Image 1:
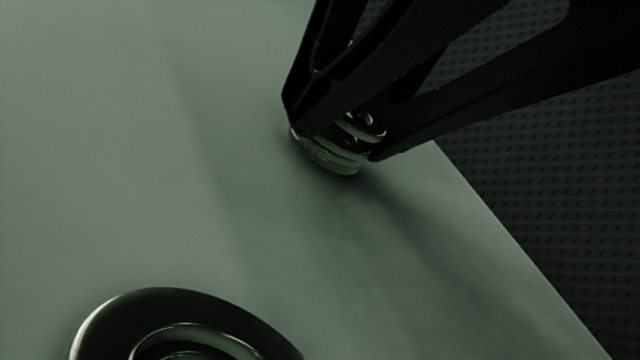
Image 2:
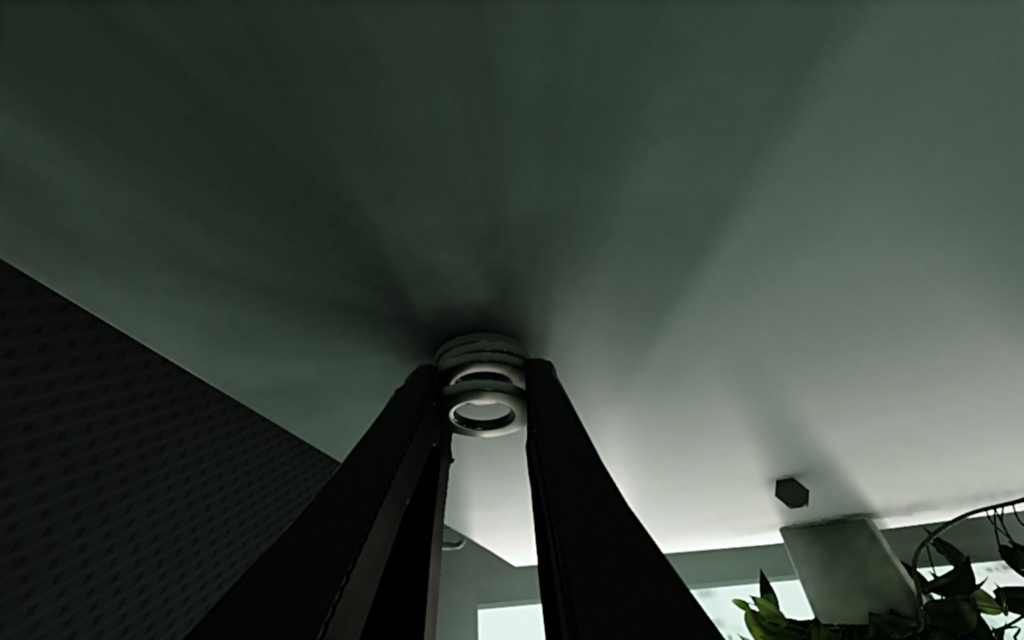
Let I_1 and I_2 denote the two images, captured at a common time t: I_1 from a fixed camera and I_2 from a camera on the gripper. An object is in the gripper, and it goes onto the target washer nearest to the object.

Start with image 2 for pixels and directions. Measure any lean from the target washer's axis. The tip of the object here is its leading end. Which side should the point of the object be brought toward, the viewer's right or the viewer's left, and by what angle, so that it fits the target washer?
The viewer's left, 2°

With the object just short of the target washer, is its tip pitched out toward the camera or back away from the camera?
Back away from the camera

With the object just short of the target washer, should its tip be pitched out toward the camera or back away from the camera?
Out toward the camera

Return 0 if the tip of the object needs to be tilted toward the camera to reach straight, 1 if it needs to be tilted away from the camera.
0

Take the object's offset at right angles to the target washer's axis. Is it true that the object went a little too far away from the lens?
No

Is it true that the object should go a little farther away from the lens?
Yes

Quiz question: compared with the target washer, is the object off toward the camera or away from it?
Toward it
